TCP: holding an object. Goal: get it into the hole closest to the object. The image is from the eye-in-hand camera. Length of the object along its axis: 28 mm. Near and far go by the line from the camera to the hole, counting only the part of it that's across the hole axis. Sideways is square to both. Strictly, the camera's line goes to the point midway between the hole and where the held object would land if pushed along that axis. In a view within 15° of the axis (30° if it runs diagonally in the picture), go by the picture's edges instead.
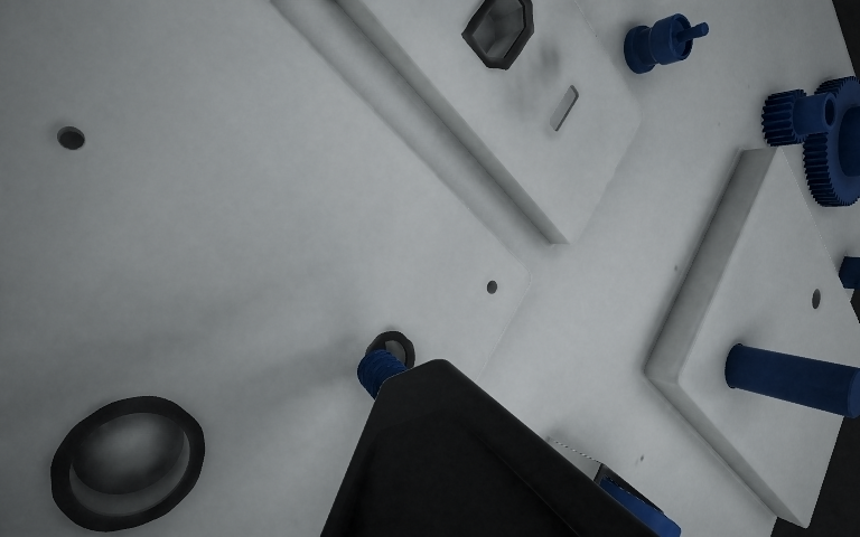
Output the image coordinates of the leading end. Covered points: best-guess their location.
(376, 368)
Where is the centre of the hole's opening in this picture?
(390, 360)
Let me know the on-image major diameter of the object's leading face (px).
43
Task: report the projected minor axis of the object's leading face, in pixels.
36
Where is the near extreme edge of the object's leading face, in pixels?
(359, 360)
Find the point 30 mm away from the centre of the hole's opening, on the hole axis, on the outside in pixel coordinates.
(477, 400)
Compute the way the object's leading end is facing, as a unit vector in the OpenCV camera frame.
[-0.46, -0.18, 0.87]
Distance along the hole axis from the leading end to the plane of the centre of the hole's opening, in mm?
8 mm
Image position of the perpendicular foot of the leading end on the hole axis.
(408, 369)
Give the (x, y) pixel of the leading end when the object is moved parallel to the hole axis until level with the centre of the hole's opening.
(358, 359)
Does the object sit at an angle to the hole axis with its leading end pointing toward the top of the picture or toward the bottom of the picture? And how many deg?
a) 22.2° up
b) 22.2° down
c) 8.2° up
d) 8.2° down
c
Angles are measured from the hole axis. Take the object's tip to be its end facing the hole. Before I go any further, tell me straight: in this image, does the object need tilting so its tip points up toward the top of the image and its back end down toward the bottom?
No
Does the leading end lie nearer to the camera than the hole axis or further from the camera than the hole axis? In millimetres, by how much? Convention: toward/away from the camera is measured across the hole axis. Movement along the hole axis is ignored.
7 mm nearer
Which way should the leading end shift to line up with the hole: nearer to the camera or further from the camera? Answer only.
further
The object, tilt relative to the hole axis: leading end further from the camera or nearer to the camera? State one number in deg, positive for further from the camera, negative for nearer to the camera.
2.1
